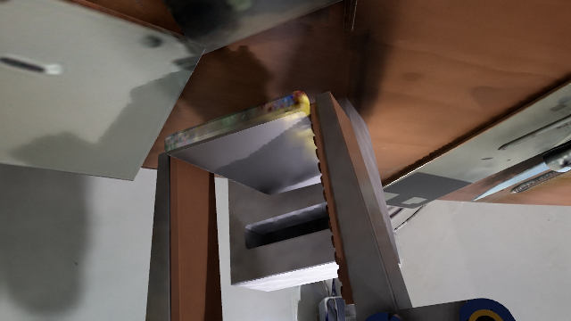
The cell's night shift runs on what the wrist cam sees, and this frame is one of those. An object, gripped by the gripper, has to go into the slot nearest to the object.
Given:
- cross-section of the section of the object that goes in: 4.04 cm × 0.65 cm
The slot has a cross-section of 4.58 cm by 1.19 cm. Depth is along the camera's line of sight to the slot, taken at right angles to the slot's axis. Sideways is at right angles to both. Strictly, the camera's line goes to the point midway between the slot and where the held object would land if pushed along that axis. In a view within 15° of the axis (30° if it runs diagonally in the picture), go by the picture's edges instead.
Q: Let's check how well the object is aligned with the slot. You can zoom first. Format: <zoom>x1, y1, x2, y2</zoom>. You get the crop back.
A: <zoom>130, 1, 450, 321</zoom>
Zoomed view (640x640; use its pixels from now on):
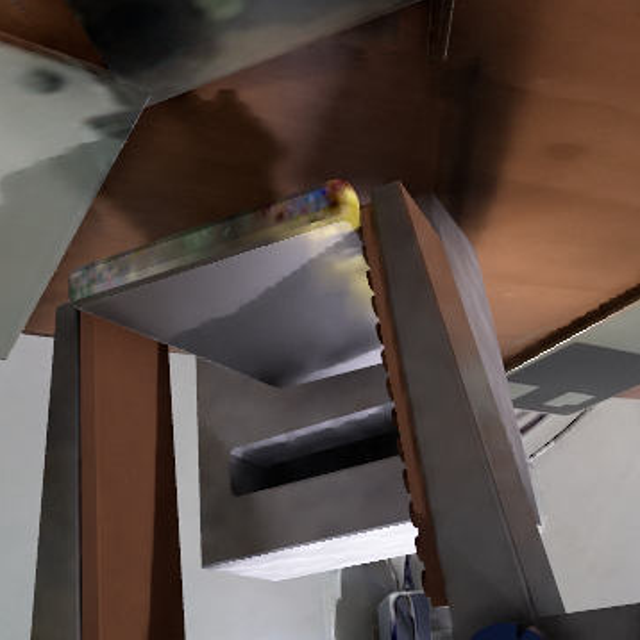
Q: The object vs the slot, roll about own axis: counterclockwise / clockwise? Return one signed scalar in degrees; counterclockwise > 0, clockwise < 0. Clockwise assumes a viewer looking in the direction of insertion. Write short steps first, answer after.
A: Across its leading end, its midline runs from x=279, y=378 to x=434, y=336
Matched to the slot, that would run from x=279, y=379 to x=434, y=336
So it's rolled about 0°
Answer: 0
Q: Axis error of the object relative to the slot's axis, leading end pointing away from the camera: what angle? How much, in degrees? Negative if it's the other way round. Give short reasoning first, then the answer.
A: Leading end at x=354, y=358
50 mm back along its center line: x=248, y=280
If it were straight, that would be at x=218, y=262
The difference has a component of 32.6 px toward the camera
At about 4.32 px/mm, that's 32.6 / 4.32 = 7.5 mm
Its rear end leans asin(7.5 / 50) = 9° that way, so its leading end points away from the camera
Answer: 9
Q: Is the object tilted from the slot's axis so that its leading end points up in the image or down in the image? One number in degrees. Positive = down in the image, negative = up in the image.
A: -1
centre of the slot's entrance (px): x=312, y=451
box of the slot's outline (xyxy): [228, 399, 410, 499]
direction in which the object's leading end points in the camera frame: [0.39, 0.30, 0.87]
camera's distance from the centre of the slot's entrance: 17.1 cm
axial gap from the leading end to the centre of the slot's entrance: 5.2 mm
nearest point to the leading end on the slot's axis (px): x=300, y=445
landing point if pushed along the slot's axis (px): x=364, y=365
